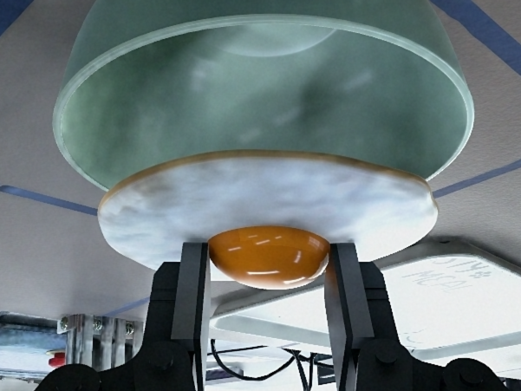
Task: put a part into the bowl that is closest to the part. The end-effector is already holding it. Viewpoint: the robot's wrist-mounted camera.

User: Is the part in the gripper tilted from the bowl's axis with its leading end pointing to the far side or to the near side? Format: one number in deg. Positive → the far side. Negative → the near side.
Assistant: -1

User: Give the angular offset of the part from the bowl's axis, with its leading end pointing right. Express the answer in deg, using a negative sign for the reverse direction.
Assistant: 1

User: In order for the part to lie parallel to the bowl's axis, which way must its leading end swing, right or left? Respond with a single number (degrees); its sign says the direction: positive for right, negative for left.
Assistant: -1

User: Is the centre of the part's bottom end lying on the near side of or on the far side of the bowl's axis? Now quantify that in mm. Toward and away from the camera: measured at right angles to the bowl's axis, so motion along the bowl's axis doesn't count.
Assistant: 0.9 mm to the near side
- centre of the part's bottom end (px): [271, 220]
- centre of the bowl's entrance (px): [269, 149]
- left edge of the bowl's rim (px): [70, 155]
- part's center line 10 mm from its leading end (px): [272, 254]
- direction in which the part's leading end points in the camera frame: [-0.04, -0.95, 0.31]
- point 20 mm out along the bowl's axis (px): [271, 212]

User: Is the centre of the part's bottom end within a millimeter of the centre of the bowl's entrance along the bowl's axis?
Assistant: no
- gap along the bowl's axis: 22.9 mm
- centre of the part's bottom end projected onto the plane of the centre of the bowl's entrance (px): [268, 147]
